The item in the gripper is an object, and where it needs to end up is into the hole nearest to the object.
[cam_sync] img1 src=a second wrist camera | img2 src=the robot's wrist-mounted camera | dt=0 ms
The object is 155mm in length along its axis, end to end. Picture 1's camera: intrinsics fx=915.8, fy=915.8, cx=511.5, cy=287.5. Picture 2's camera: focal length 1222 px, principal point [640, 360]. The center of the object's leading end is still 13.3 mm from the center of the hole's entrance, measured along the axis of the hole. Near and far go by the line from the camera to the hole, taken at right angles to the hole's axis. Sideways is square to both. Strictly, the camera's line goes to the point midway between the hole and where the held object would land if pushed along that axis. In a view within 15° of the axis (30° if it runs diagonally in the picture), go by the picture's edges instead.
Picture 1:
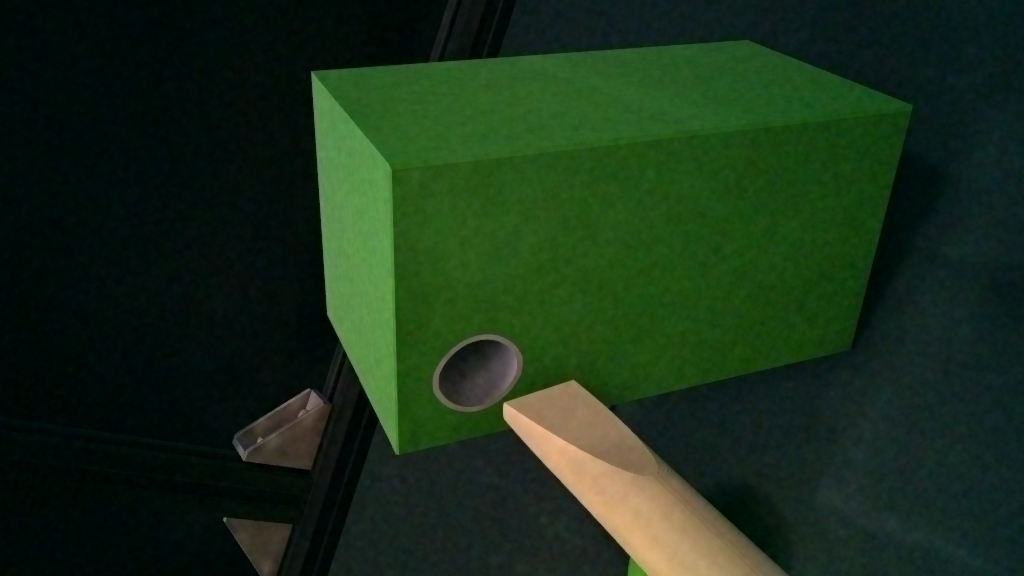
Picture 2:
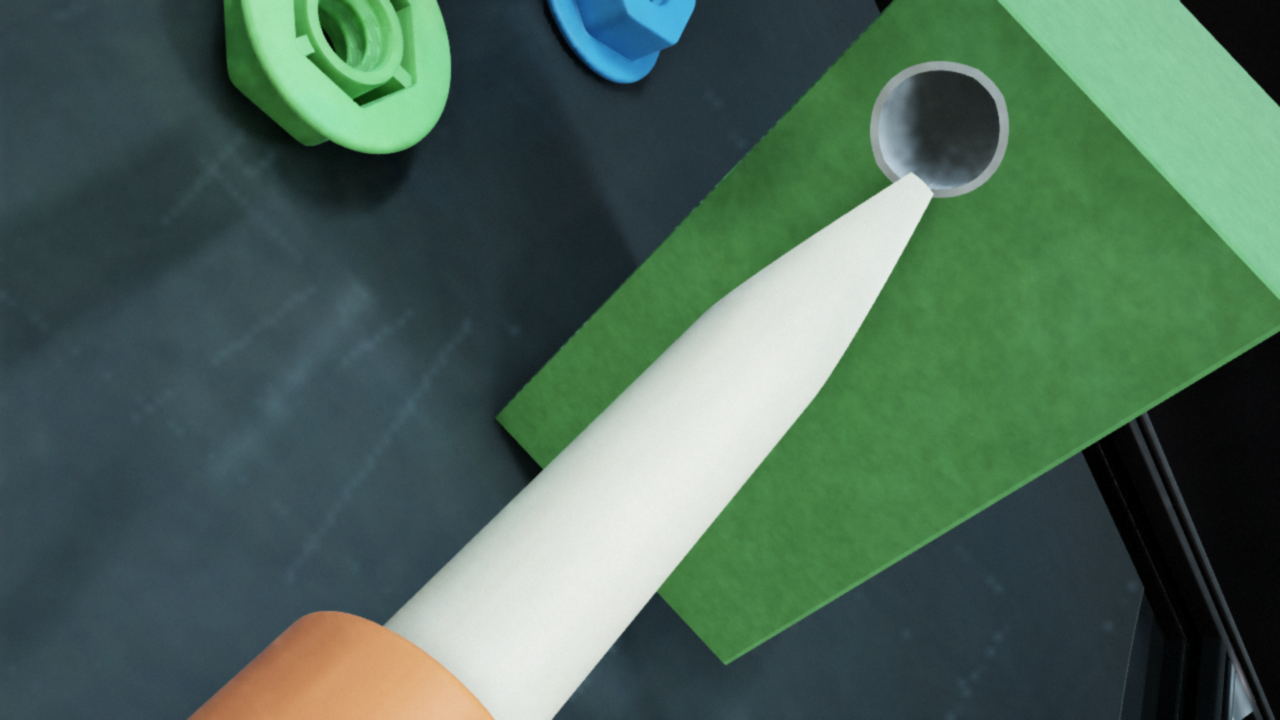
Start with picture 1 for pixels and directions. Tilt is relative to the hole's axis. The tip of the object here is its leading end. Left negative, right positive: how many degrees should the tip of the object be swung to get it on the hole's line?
6°
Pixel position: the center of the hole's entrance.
[478, 373]
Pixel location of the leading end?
[537, 397]
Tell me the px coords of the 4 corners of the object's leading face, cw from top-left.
[501, 400], [572, 377], [572, 394], [501, 418]
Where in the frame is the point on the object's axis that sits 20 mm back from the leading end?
[609, 469]
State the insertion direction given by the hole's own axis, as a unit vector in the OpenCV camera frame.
[-0.40, -0.45, 0.80]
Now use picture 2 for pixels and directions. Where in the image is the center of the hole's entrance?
[937, 131]
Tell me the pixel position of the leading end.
[885, 217]
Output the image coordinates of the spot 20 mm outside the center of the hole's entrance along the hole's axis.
[876, 192]
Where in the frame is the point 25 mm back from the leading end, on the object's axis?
[778, 334]
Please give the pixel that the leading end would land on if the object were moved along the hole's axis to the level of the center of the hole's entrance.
[924, 176]
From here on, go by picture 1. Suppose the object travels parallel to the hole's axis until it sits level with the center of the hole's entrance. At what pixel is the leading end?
[505, 354]
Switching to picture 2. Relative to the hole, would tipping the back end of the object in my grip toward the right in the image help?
Yes
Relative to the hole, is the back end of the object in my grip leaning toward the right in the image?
No
